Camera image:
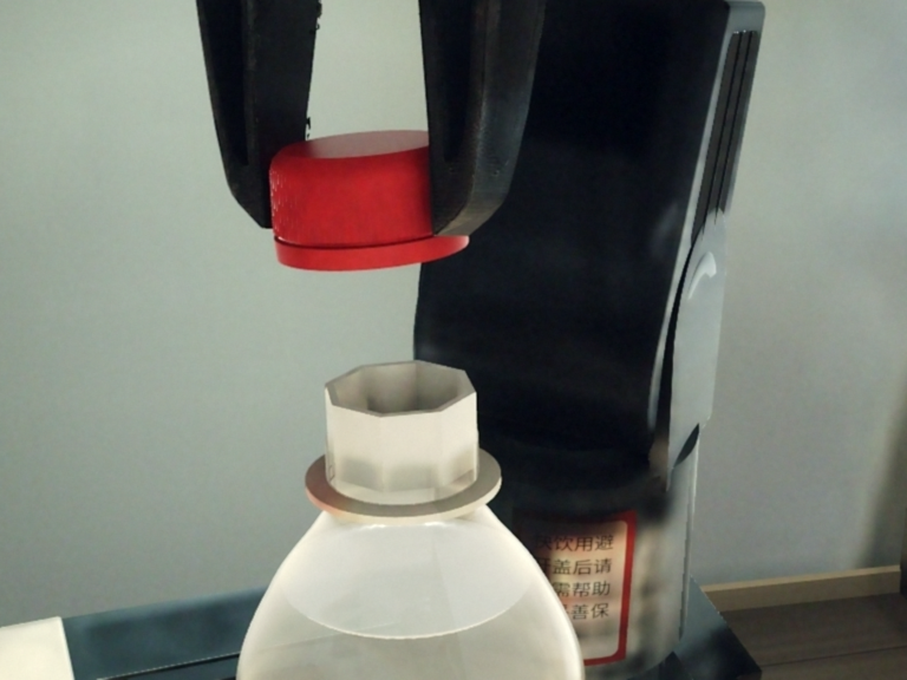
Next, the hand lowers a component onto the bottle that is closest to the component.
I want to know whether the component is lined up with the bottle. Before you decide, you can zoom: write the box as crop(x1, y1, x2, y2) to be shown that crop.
crop(40, 0, 540, 500)
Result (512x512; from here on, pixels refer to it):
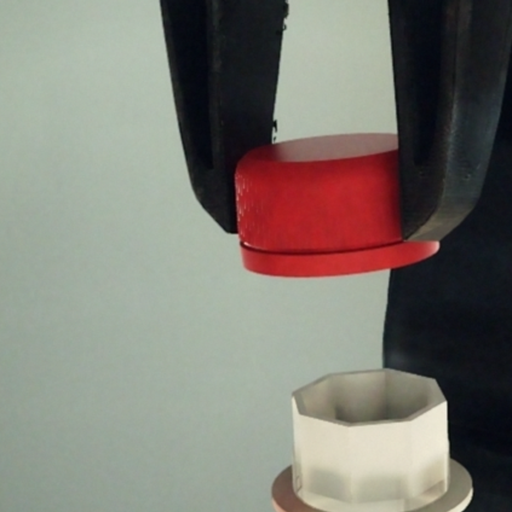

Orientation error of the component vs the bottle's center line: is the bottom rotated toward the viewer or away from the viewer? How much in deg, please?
toward, 5.9°

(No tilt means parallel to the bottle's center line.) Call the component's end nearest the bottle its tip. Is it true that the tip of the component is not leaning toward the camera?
No

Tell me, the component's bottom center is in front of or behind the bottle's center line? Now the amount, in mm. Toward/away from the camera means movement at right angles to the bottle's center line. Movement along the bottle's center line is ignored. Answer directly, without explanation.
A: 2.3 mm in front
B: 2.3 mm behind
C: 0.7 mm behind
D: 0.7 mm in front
A

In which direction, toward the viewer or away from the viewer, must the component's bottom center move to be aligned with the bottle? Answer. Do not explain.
away

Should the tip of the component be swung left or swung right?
It should be swung left.

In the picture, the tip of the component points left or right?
right

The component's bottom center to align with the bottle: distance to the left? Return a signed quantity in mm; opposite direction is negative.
-3.4

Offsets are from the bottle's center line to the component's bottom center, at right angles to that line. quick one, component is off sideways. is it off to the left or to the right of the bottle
to the left
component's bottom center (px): (340, 254)
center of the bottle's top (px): (368, 396)
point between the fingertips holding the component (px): (329, 228)
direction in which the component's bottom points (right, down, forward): [0.08, 0.96, 0.26]
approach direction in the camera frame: [0.03, 0.93, 0.36]
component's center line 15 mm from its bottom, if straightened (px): (336, 161)
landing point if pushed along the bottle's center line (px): (347, 402)
